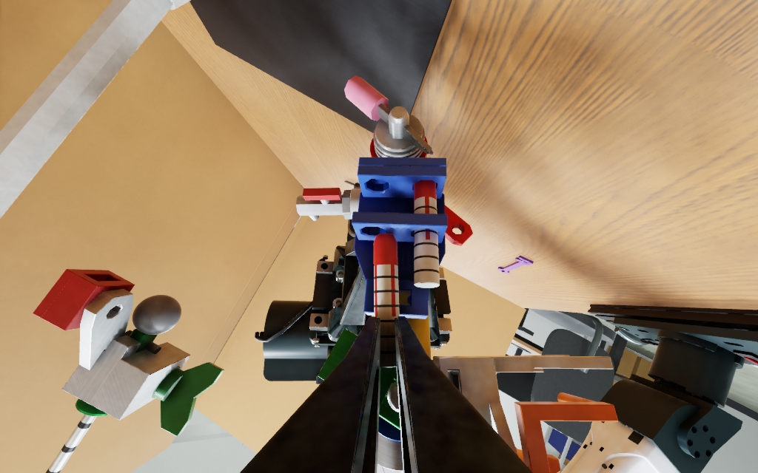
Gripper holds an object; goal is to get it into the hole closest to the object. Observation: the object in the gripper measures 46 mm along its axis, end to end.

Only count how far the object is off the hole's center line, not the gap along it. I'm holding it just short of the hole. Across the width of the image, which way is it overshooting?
To the right.
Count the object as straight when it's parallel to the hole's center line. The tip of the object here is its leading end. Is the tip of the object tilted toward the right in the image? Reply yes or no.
no
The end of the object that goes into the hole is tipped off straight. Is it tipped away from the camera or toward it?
toward
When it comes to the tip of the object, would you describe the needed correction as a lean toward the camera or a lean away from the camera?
Away
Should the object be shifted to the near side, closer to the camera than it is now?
No
